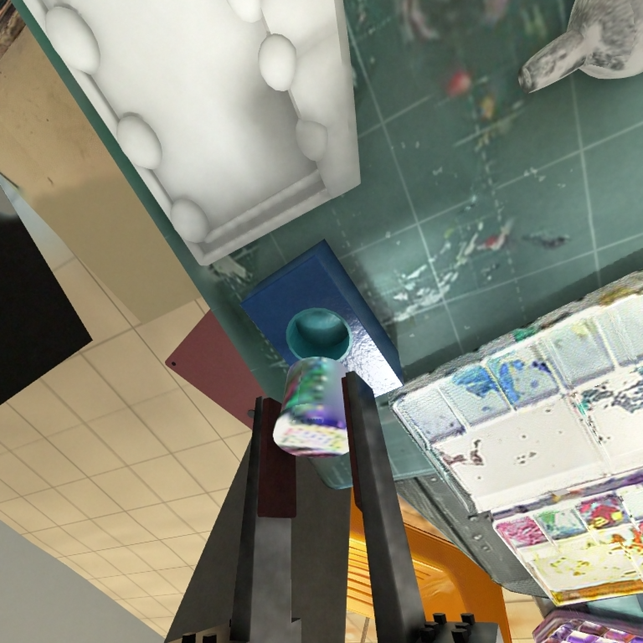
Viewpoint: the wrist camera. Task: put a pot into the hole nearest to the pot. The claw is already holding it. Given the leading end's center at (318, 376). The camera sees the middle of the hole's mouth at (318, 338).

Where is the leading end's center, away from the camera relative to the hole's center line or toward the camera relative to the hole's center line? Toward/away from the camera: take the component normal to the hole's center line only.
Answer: away
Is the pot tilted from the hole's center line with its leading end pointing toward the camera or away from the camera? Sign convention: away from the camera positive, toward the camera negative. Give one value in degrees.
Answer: -16
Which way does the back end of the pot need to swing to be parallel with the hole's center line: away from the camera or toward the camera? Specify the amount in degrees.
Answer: toward, 16°
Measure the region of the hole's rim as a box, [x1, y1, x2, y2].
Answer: [288, 310, 349, 364]
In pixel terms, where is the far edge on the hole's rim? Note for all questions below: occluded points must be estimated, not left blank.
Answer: (312, 363)
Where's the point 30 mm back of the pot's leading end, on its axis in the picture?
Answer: (315, 439)
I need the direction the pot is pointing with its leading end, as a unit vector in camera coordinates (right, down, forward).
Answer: [0.03, -0.70, 0.72]
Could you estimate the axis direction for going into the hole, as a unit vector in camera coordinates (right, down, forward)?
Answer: [0.13, -0.44, 0.89]
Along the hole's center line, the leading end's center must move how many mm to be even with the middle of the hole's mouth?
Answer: 22.2 mm
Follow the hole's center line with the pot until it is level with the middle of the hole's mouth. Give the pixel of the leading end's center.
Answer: (324, 350)
